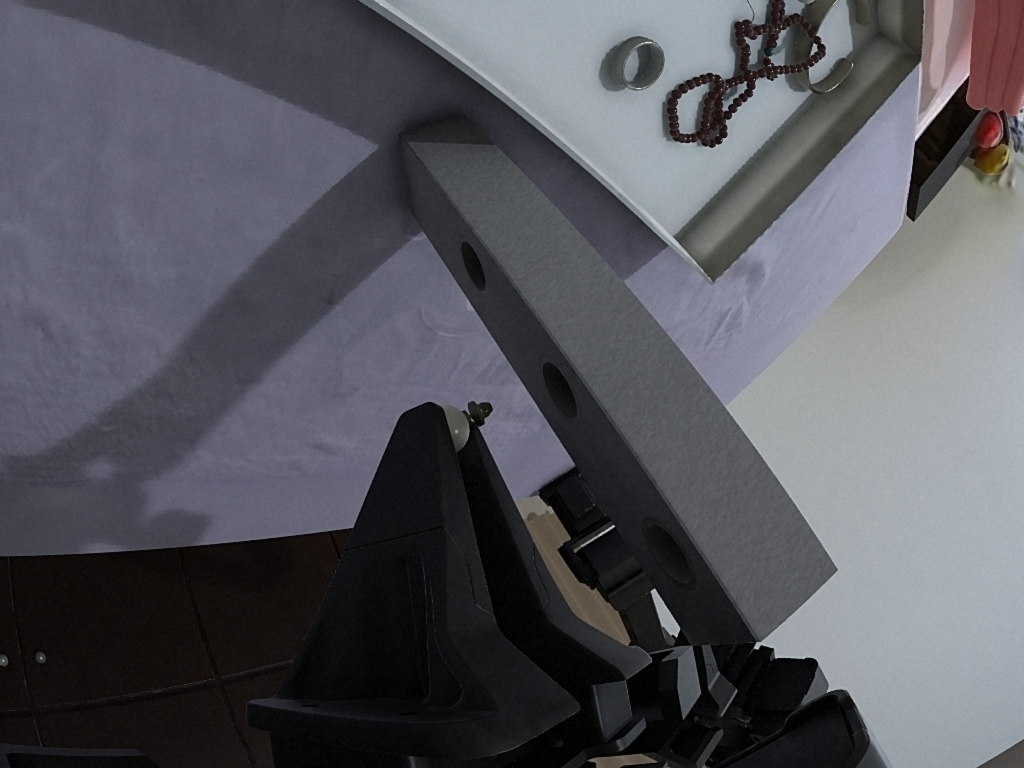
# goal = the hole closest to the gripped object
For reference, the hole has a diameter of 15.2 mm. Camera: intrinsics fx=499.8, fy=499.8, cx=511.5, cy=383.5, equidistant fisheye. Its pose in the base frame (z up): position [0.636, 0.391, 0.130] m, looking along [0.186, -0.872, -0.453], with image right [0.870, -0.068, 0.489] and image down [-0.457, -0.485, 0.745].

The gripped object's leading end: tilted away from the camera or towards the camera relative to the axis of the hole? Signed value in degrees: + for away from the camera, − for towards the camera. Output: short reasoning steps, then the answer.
If it were straight, the gripped object would be seen about 79° from end-on
It's seen about 71° from end-on
Its rear end leans 79 - 71 = 8° towards the camera, so its leading end points away from the camera
Final answer: +8
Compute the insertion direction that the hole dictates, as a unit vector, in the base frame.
[1.00, -0.08, 0.00]
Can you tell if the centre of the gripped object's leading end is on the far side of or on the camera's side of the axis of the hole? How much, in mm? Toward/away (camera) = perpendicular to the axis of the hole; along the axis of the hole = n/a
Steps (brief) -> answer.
Leading end at (491, 406), hole at (559, 391)
Gap along the axis ≈ 13.3 mm
Pushed straight in, it lands at (535, 384)
Its miss has a component of 18.0 px away from the camera
Scale that way ≈ 1.25 px/mm
Offset = 18.0 / 1.25 = 14.4 mm
Final answer: Far side, 14.4 mm
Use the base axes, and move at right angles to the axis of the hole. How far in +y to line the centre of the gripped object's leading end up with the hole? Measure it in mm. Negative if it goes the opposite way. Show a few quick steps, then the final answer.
Move down in the image ≈ 4.1 mm, along [-0.03, -0.43, 0.90]
Move away from the camera ≈ -14.4 mm, along [-0.07, -0.90, -0.43]
y: 4.1 × -0.43 + -14.4 × -0.9 = 11.2 mm
Final answer: +11.2
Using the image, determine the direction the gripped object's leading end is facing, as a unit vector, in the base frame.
[0.98, -0.20, -0.07]
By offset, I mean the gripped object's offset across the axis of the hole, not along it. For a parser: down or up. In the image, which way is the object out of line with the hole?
up
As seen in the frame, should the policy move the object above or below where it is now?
Below
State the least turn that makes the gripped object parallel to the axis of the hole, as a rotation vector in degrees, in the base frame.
[0, -4, 7]
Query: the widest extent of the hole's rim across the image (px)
64 px
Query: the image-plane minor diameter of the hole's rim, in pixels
21 px
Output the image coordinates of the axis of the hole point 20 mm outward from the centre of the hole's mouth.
(483, 428)
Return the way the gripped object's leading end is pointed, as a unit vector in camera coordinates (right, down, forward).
[0.83, -0.40, 0.38]
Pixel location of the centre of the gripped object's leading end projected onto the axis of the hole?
(509, 415)
